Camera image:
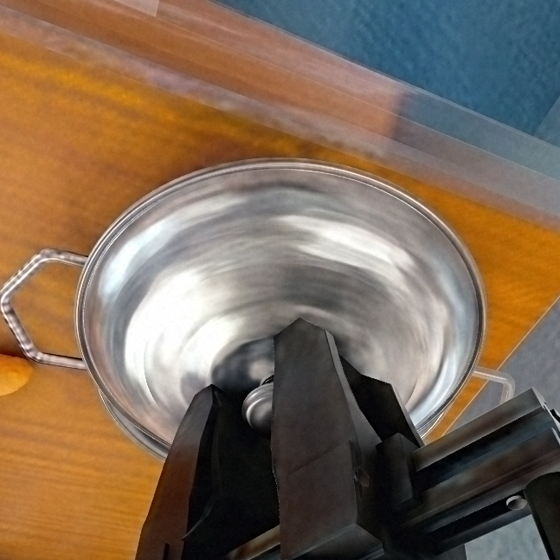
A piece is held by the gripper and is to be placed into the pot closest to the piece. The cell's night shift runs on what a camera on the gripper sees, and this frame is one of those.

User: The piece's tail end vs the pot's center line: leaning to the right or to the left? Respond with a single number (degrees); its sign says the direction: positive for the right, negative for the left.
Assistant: -1

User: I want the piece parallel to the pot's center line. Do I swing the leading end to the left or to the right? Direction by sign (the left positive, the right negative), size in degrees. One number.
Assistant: 1
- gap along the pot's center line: 5 mm
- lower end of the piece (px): [283, 342]

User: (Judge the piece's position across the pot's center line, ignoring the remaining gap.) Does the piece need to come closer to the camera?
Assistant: No.
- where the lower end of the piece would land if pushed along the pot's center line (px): [283, 328]
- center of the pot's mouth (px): [281, 383]
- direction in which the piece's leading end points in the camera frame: [-0.01, -0.66, 0.75]

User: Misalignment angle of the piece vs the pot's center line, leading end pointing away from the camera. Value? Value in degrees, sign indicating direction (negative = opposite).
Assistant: 0
